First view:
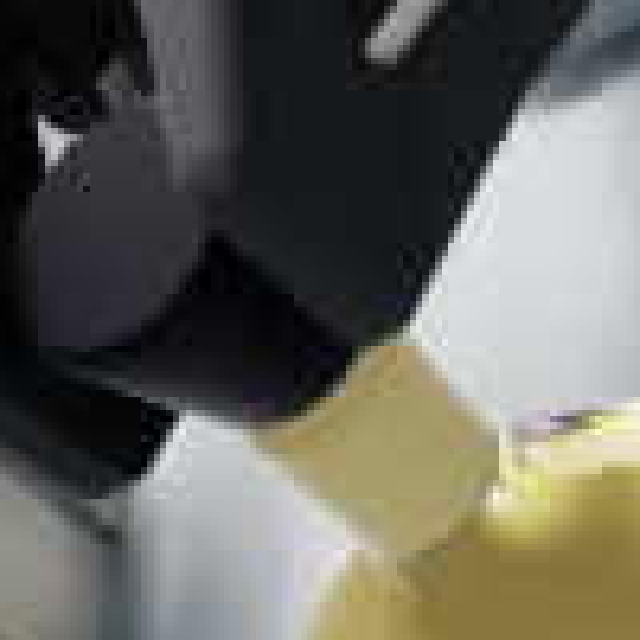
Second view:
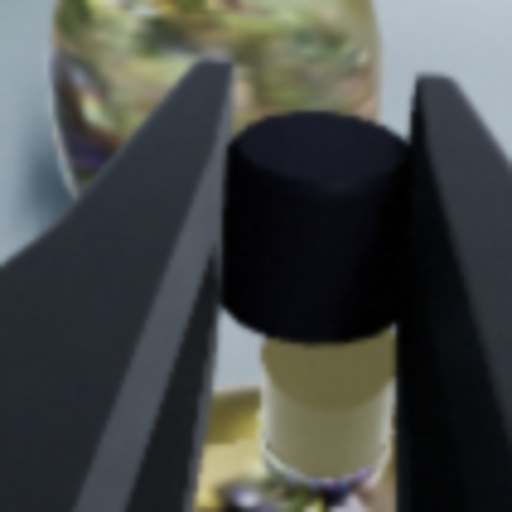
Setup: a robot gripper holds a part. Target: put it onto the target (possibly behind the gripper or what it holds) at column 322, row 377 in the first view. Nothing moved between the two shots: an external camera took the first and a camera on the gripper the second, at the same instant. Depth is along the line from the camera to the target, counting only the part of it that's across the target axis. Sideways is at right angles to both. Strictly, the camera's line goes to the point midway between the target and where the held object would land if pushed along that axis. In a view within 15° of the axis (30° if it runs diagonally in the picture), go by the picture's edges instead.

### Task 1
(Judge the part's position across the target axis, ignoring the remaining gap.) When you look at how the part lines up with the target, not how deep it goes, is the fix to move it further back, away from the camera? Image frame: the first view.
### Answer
Yes
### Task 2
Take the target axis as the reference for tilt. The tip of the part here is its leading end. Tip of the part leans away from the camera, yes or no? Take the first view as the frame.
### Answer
Yes
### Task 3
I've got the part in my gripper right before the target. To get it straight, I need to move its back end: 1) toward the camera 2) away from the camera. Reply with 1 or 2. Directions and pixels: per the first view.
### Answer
2
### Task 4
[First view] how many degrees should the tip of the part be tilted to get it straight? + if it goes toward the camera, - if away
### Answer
+21°
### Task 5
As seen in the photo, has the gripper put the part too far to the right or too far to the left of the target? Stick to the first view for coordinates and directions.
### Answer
It has put it too far to the right.
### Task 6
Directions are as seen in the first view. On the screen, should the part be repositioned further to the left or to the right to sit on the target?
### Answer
It should be repositioned further to the left.
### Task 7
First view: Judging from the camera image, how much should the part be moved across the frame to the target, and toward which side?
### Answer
1.2 mm toward the left
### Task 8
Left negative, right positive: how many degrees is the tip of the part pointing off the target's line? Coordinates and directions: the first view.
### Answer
13°
